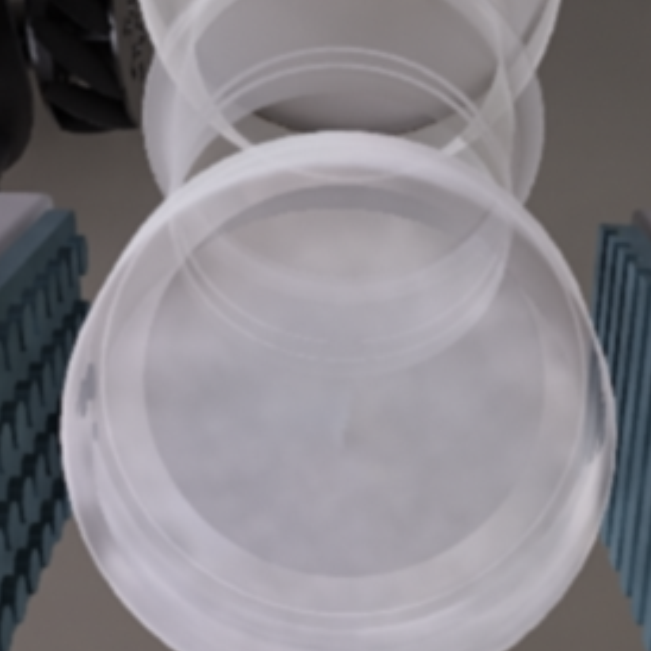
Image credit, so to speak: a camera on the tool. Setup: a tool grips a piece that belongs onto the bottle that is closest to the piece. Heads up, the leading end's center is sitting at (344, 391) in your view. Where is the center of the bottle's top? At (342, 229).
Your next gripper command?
Swing the piece's rear end 26° away from the camera, pivoting on its leading end. Then guide it straight on.
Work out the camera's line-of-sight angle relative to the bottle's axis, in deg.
34°
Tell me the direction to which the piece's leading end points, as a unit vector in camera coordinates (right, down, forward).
[-0.02, -0.35, 0.94]
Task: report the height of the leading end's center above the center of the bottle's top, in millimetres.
24.2 mm
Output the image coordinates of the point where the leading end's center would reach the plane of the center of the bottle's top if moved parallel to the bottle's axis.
(346, 228)
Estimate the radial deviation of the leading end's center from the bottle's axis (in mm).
0.5 mm
